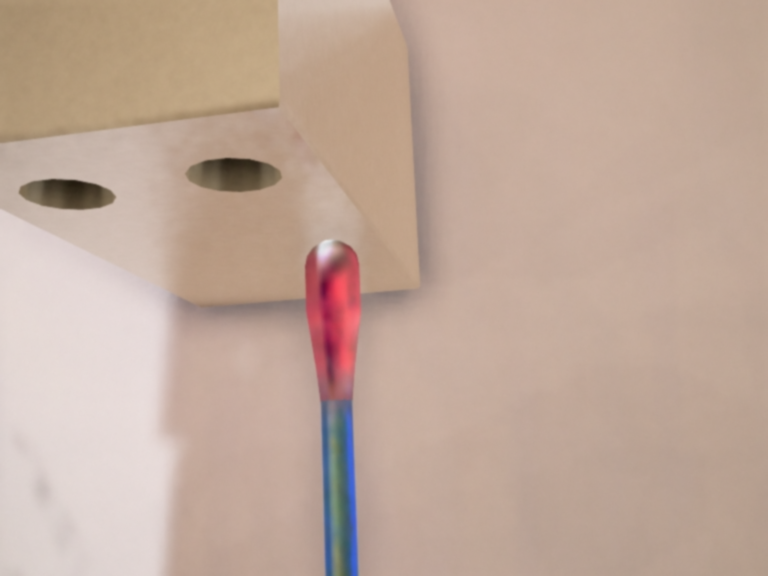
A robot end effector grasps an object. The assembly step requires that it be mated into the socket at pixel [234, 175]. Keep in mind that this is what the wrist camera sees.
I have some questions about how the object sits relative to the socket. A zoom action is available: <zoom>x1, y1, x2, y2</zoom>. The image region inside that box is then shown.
<zoom>60, 50, 480, 470</zoom>
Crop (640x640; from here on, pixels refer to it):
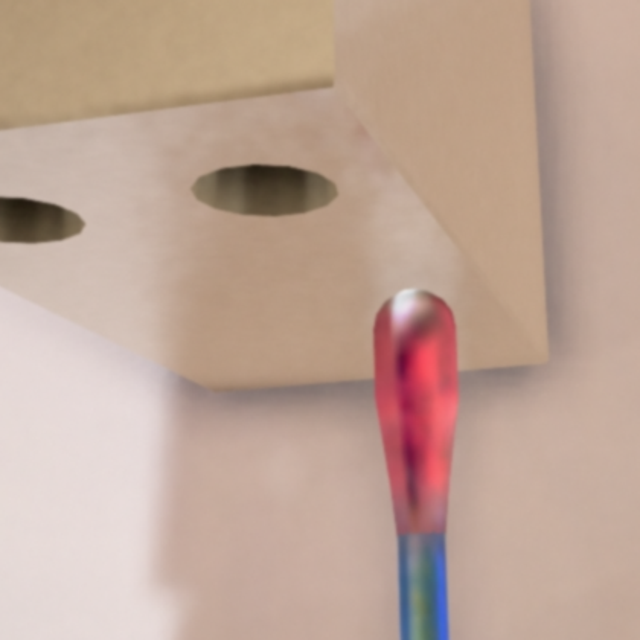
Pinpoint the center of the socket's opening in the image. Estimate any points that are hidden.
(265, 191)
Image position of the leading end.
(413, 290)
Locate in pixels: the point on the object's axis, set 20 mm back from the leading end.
(422, 568)
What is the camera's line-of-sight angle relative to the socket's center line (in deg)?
70°
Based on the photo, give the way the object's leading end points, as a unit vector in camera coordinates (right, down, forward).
[-0.04, -0.98, 0.22]
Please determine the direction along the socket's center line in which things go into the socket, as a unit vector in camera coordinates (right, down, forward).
[-0.04, -0.97, 0.23]
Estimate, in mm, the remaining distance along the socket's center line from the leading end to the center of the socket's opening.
4.7 mm
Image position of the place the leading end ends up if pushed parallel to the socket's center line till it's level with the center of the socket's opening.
(411, 228)
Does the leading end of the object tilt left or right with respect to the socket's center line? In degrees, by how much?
0°
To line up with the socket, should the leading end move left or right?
Left
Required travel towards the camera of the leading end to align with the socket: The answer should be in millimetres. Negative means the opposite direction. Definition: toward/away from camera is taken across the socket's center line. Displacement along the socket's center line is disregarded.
+7.7
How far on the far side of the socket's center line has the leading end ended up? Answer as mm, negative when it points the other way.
+7.7
